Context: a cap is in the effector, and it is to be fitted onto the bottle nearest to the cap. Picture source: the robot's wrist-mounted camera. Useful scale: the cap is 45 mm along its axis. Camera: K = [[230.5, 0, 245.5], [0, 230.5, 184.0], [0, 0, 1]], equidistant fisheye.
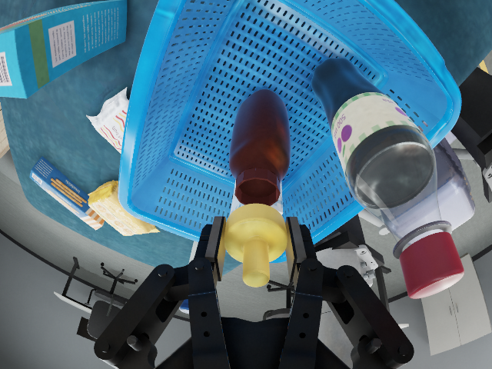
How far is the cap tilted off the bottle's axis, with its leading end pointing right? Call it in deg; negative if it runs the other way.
-3
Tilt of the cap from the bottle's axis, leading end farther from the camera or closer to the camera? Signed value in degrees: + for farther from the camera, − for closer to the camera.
16
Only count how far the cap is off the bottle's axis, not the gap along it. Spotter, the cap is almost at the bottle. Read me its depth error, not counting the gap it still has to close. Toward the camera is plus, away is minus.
-1.7 mm
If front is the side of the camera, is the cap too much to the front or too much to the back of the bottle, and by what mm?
Too much to the back, 1.7 mm.
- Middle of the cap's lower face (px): (255, 227)
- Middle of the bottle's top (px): (257, 194)
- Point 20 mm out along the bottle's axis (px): (255, 215)
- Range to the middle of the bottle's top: 17.4 cm
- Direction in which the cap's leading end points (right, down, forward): [0.02, -0.49, 0.87]
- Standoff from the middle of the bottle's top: 0.0296 m
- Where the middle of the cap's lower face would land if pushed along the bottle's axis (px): (257, 195)
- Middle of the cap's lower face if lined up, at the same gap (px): (255, 226)
